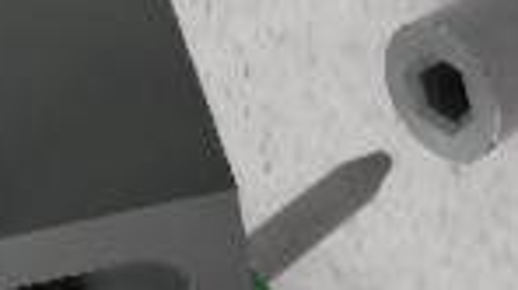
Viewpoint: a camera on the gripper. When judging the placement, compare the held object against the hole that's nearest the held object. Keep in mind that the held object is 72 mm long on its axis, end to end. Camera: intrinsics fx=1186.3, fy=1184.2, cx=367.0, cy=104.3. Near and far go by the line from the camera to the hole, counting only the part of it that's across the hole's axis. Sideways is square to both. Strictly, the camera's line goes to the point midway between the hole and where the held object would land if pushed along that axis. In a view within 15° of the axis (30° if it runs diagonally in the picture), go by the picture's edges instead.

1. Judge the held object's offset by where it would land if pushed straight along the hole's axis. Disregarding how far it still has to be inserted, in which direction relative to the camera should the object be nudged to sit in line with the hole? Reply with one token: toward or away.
toward

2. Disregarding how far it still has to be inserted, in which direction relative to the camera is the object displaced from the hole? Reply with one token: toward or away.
away

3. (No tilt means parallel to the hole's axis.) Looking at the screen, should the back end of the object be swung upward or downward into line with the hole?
upward

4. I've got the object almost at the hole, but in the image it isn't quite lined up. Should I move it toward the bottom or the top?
top

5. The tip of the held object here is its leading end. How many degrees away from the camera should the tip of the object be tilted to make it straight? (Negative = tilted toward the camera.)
-3°

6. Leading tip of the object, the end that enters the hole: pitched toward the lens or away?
Away
